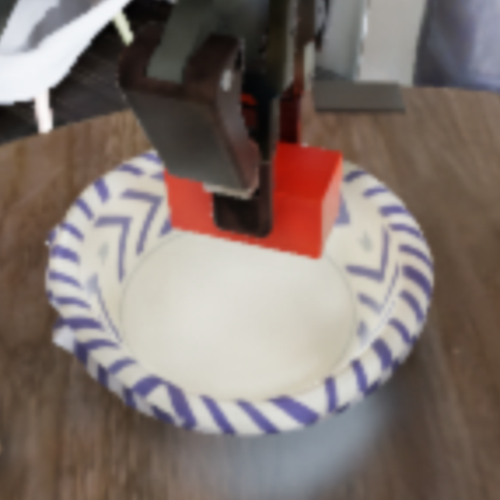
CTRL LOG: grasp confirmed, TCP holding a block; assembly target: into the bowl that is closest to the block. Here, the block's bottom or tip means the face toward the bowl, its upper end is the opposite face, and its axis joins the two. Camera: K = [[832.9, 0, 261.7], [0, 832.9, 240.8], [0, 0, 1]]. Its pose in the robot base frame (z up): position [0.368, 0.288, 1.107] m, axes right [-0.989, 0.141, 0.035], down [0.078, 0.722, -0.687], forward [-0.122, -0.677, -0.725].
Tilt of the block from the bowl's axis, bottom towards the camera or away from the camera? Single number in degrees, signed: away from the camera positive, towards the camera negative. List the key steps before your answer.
If it were straight, the block would be seen about 45° from end-on
It's seen about 47° from end-on
Its upper end leans 47 - 45 = 2° away from the camera, so its bottom points towards the camera
So: -2
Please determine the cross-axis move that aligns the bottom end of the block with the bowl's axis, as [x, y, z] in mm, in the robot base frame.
[5.5, 8.9, 0.0]
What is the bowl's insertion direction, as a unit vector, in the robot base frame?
[0.00, 0.00, -1.00]
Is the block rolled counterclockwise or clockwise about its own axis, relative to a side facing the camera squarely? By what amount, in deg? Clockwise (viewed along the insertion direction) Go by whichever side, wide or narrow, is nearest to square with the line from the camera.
Clockwise, 19°
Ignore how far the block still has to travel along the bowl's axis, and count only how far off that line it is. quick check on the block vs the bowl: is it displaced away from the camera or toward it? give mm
away from the camera, 9.6 mm
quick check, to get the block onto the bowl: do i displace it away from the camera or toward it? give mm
toward the camera, 9.6 mm
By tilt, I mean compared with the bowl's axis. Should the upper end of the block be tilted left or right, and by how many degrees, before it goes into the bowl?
Right, 3 degrees
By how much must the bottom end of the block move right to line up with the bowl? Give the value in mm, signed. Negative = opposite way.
-4.1
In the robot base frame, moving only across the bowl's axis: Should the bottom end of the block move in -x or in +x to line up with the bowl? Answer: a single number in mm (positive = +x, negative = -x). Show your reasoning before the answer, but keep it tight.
Move right ≈ -4.1 mm, along [-0.99, 0.16, 0.00]
Move away from the camera ≈ -9.6 mm, along [-0.16, -0.99, 0.00]
x: -4.1 × -0.99 + -9.6 × -0.16 = 5.6 mm
So: 5.6
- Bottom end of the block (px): x=255, y=219
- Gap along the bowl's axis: 10.3 mm
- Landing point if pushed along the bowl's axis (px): x=255, y=237
